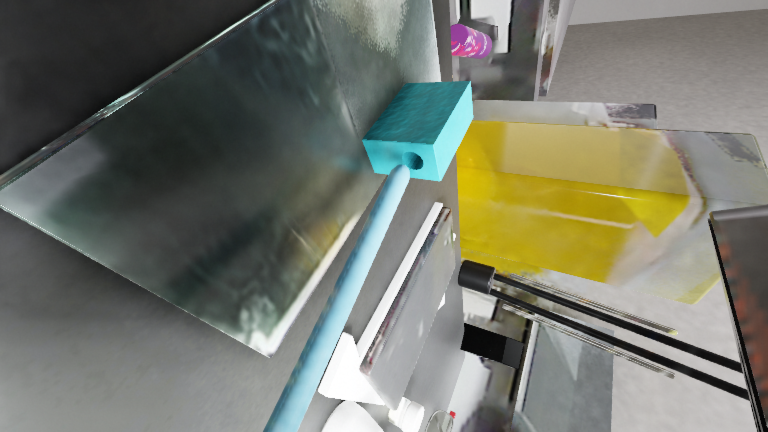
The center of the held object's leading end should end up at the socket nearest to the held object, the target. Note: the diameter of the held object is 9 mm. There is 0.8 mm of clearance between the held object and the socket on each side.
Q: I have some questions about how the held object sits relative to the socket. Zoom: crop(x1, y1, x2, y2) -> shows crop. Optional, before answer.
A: crop(350, 130, 450, 230)
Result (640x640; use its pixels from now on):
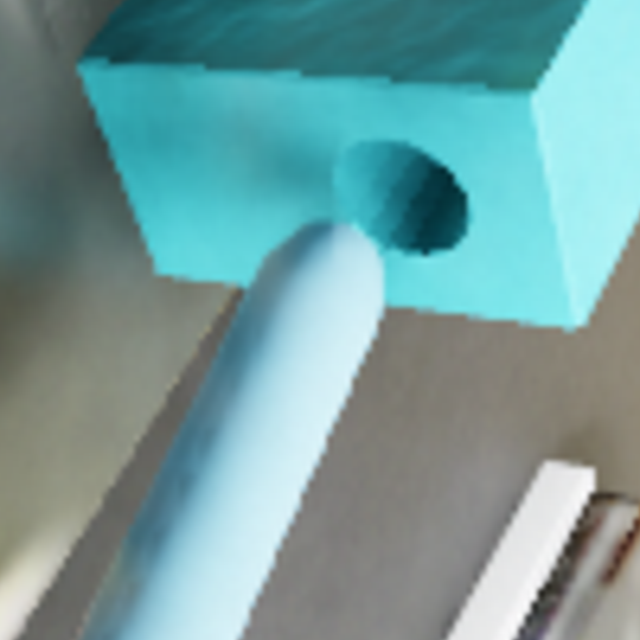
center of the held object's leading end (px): [334, 258]
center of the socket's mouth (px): [401, 198]
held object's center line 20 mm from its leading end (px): [239, 461]
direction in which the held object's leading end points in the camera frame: [0.34, -0.74, 0.58]
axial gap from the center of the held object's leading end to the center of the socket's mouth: 7 mm
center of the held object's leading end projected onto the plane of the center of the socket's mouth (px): [373, 196]
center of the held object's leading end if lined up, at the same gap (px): [363, 260]
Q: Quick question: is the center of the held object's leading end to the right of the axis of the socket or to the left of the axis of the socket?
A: left
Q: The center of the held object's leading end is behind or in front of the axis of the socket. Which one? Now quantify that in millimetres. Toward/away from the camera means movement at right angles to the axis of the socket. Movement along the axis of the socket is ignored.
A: 1 mm behind
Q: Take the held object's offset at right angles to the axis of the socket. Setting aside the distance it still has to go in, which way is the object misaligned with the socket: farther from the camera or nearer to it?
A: Farther
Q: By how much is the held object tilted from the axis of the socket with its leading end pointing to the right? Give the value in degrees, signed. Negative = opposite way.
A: -5
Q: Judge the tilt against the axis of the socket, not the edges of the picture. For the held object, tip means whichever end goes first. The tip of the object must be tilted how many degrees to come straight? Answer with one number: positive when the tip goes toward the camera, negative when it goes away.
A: +6°
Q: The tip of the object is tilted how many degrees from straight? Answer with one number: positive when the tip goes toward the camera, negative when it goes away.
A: -6°
